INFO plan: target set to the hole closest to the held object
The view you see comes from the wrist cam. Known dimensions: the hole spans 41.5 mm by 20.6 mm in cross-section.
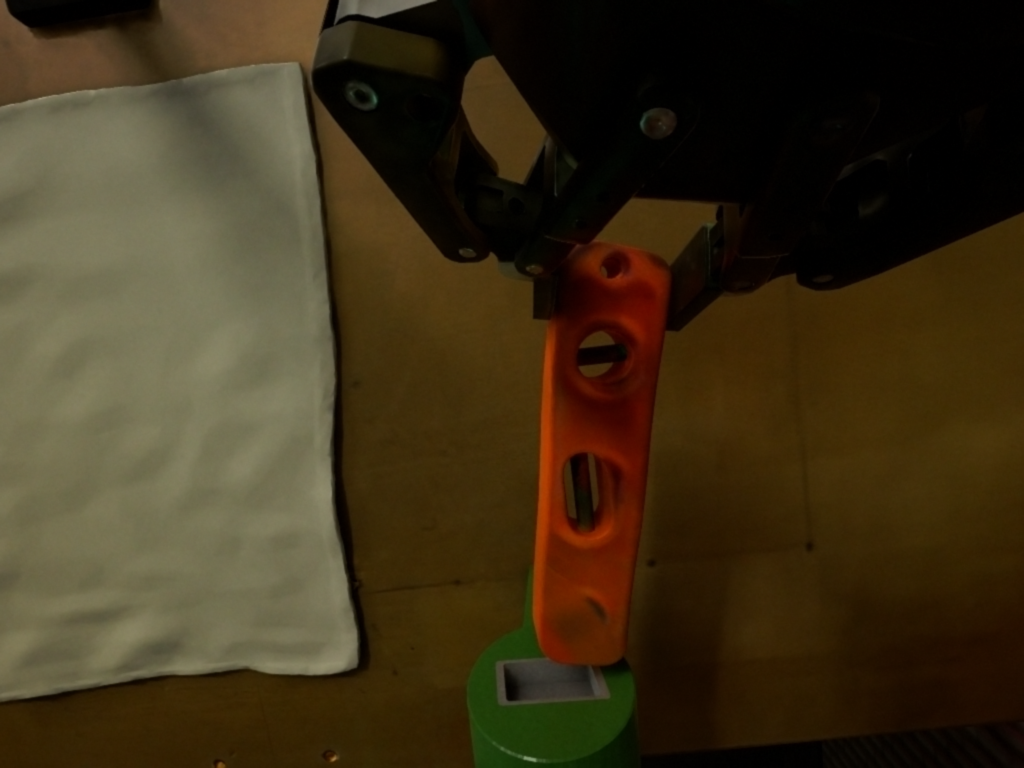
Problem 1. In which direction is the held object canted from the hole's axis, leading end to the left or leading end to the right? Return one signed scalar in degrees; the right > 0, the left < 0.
-8
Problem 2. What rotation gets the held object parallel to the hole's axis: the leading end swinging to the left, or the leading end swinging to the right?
Right
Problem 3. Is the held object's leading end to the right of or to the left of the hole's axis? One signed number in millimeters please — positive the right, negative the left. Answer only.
13
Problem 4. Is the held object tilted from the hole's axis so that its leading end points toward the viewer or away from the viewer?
Away
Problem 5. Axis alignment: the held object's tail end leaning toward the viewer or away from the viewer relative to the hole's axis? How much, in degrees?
2° toward
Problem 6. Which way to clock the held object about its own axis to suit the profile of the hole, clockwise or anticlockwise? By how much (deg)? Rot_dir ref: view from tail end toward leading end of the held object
1° clockwise
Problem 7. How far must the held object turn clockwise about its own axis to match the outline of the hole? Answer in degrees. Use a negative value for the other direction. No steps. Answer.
1
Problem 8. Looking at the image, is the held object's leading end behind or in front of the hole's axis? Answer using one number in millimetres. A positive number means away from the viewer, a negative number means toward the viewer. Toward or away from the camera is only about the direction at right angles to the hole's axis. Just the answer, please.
2
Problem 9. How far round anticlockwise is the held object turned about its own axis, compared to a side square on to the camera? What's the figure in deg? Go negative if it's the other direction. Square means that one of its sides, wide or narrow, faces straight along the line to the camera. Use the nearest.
12
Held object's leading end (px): (576, 650)
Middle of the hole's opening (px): (549, 678)
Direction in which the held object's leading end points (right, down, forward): [-0.05, 0.99, 0.17]
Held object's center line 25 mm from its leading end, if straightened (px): (571, 598)
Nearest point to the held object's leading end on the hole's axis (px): (547, 655)
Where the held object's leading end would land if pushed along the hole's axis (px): (578, 673)
